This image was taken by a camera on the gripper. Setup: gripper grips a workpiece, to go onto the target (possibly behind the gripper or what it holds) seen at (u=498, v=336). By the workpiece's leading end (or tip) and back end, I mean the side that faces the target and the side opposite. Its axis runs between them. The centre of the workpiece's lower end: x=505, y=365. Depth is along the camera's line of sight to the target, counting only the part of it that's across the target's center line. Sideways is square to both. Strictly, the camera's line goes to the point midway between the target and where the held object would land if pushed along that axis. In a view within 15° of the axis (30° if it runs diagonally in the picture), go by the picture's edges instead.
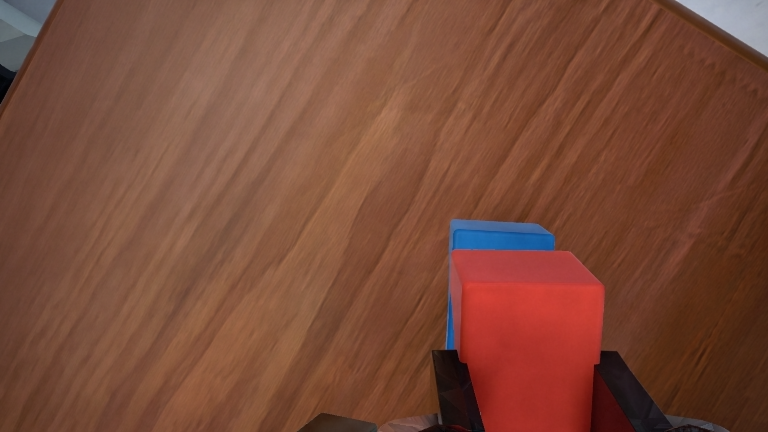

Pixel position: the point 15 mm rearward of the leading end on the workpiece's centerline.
x=515, y=391
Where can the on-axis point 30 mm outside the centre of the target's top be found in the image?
x=510, y=368
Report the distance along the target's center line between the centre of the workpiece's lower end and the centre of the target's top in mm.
26.4 mm
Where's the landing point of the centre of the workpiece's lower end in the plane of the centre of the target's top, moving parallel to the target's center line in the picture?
x=495, y=337
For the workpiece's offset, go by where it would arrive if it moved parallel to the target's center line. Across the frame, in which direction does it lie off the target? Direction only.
left
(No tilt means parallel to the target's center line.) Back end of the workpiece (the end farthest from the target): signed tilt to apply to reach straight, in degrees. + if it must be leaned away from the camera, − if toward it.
-6°
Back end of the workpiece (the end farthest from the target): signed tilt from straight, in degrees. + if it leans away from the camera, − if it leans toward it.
6°
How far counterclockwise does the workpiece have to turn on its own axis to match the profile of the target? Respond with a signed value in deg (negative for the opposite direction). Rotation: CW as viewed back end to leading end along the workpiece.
-2
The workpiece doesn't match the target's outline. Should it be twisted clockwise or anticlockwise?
clockwise
